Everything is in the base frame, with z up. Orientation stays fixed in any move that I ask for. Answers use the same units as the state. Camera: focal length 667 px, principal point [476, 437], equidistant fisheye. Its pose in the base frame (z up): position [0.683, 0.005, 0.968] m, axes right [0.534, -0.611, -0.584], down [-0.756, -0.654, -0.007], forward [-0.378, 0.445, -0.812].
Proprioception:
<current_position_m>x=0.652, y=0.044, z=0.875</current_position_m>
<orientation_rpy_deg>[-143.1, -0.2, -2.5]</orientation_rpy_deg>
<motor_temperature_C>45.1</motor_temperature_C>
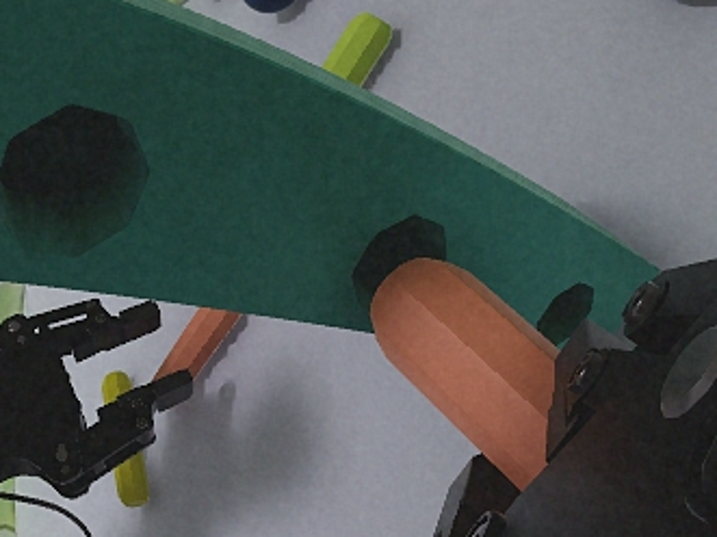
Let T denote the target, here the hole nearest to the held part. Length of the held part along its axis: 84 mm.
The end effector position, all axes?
x=0.652, y=0.044, z=0.875
